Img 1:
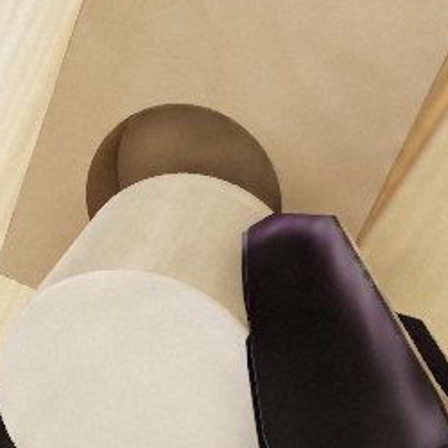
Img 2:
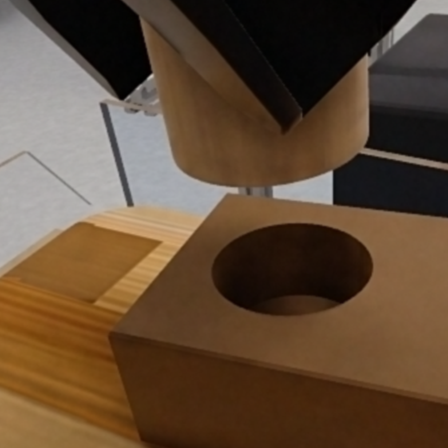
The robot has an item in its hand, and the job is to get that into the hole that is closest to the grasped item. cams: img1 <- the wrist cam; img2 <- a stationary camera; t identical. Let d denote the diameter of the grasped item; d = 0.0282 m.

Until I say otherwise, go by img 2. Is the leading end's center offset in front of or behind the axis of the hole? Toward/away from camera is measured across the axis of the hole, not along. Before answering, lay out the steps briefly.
Img 2: leading end at [270, 141], hole at [291, 264]
Img 1: leading end at [191, 283], hole at [182, 203]
Let g be the gap along the axis, d the offset away from img 2's camera, and s the offset to the right in img 2
s ≈ -2.1 mm
In img 2 it looks 17.8 mm out along the axis: 0.82 g + 0.57 d + 0.01 s = 17.8
In img 1 it looks 6.5 mm across the axis (right is positive): -0.83 d - 0.56 s = 6.5
Solving: g = 26.2 mm, d = -6.4 mm
Answer: In front
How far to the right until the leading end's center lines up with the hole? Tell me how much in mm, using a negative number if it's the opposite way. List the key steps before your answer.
Leading end at [270, 141], hole at [291, 264]
Gap along the axis ≈ 26.1 mm
Pushed straight in, it lands at [281, 286]
Its miss has a component of 12.0 px to the left
Scale that way ≈ 5.71 px/mm
Offset = 12.0 / 5.71 = 2.1 mm
Answer: +2.1
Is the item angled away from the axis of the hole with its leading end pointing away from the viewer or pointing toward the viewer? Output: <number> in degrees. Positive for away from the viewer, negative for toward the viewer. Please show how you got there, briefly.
Leading end at [270, 141]
10 mm back along its center line: [261, 71]
If it were straight, that would be at [264, 70]
The difference has a component of 0.2 px toward the viewer
At about 2.37 px/mm, that's 0.2 / 2.37 = 0.1 mm
Its tail end leans asin(0.1 / 10) = 1° that way, so its leading end points away from the viewer
Answer: +1
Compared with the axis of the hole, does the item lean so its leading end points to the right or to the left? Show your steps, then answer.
Leading end at [270, 141]
10 mm back along its center line: [261, 71]
If it were straight, that would be at [264, 70]
The difference has a component of 3.6 px to the left
At about 7.47 px/mm, that's 3.6 / 7.47 = 0.5 mm
Its tail end leans asin(0.5 / 10) = 3° that way, so its leading end points to the right
Answer: Right
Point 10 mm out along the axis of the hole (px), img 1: [167, 224]
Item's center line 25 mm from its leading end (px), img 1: [144, 380]
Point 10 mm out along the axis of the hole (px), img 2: [288, 215]
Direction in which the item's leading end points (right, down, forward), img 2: [0.11, 0.77, 0.63]
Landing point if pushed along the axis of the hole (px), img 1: [226, 220]
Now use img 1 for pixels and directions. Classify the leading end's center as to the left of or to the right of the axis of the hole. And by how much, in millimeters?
Right, 6.4 mm
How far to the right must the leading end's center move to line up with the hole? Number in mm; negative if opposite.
-6.4
